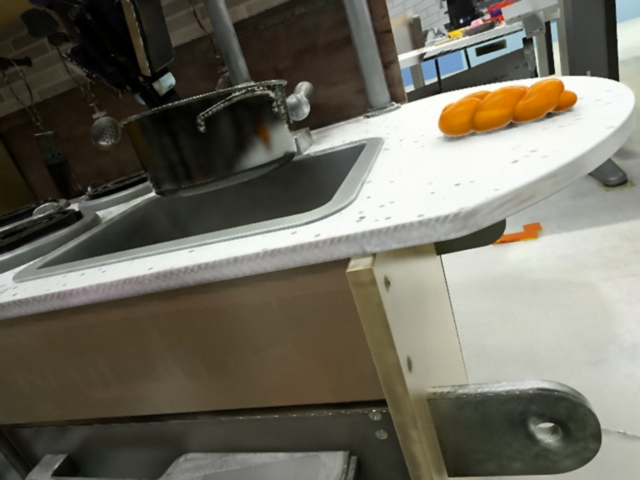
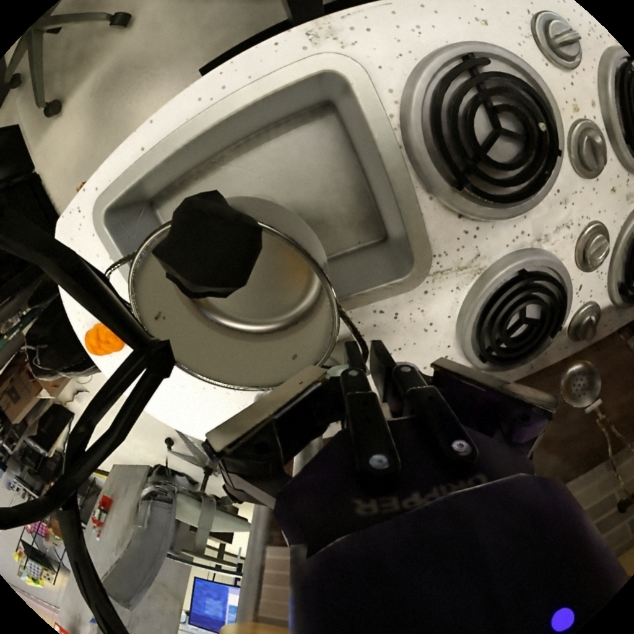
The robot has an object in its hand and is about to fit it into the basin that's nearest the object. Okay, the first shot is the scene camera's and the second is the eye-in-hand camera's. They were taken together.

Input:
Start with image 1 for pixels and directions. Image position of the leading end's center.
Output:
[229, 179]

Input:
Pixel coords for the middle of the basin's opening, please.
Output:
[213, 199]

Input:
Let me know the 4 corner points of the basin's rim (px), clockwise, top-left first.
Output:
[24, 271], [156, 195], [370, 139], [326, 207]

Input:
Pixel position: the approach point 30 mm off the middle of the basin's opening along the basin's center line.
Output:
[198, 162]

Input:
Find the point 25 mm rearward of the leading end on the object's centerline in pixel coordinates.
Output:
[219, 148]

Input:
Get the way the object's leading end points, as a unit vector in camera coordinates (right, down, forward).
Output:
[0.25, 0.93, 0.29]

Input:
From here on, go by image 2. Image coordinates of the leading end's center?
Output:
[249, 270]

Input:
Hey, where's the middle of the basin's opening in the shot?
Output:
[238, 233]

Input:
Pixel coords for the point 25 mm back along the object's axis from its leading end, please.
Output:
[240, 288]

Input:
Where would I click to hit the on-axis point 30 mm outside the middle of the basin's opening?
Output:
[224, 247]

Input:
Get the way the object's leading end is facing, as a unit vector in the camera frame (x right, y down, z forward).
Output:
[0.04, -0.63, 0.78]

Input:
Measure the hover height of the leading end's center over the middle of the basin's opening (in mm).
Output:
7

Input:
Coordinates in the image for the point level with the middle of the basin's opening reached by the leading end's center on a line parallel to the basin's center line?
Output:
[251, 266]

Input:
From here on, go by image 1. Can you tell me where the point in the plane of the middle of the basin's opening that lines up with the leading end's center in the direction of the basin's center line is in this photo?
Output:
[232, 187]

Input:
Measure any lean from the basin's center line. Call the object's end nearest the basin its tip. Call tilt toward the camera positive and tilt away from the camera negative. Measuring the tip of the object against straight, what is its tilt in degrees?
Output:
+3.3°

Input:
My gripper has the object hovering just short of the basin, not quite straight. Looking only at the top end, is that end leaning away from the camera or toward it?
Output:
Away from the camera.

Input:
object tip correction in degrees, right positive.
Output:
3.8

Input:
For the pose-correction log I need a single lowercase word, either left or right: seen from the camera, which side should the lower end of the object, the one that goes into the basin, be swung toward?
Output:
right

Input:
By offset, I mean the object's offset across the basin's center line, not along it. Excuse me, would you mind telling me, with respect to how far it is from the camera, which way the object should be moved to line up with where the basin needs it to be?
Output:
Nearer the camera

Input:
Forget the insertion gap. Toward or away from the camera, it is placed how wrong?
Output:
Too far away from the camera

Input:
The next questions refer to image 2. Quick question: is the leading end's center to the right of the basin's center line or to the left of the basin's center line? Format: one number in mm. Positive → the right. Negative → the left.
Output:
7

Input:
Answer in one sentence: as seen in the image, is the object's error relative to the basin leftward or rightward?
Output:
Its error is rightward.
